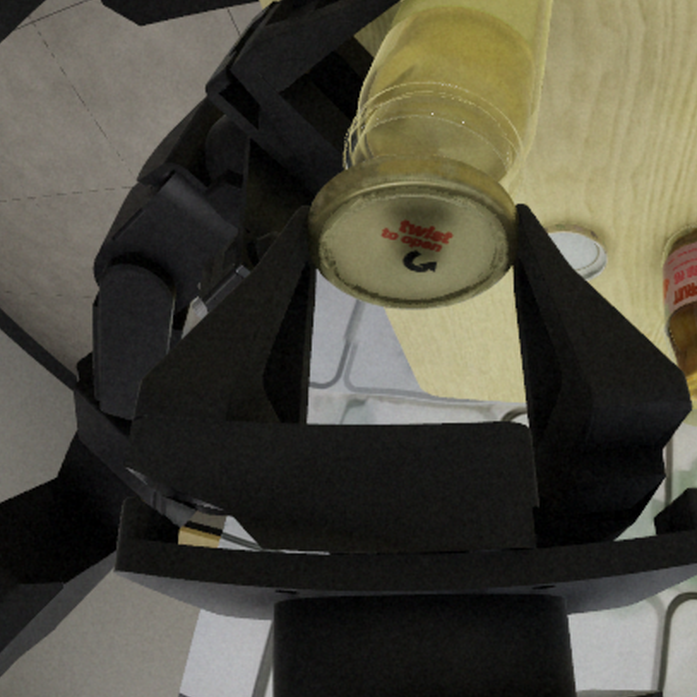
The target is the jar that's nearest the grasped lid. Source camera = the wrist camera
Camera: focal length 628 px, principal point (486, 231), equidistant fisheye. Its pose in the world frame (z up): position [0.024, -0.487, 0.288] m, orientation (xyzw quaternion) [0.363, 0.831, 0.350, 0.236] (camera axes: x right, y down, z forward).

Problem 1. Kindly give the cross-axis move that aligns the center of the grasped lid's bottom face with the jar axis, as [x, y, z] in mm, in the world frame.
[-2.4, -0.7, 0.0]
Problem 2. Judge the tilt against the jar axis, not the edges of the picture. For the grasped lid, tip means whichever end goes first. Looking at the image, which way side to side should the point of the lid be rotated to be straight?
Right
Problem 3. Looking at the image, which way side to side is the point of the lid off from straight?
Left
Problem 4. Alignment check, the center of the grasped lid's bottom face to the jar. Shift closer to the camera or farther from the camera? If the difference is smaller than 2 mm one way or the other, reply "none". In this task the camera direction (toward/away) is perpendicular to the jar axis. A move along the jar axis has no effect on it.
closer
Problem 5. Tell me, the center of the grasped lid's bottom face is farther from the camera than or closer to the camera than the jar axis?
farther
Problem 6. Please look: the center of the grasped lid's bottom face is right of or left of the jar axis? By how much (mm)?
0.3 mm left
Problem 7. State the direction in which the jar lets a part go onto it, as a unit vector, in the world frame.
[0.00, 0.00, -1.00]
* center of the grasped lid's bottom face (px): (413, 229)
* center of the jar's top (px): (428, 180)
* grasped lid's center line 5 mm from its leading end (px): (413, 244)
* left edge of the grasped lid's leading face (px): (308, 216)
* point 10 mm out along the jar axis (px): (421, 206)
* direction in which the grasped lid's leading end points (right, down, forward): [-0.07, -0.76, 0.64]
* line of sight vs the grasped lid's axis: 49°
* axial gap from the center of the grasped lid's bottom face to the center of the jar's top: 16.3 mm
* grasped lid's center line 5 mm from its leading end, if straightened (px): (409, 244)
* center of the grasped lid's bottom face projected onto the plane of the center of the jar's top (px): (425, 186)
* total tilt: 12°
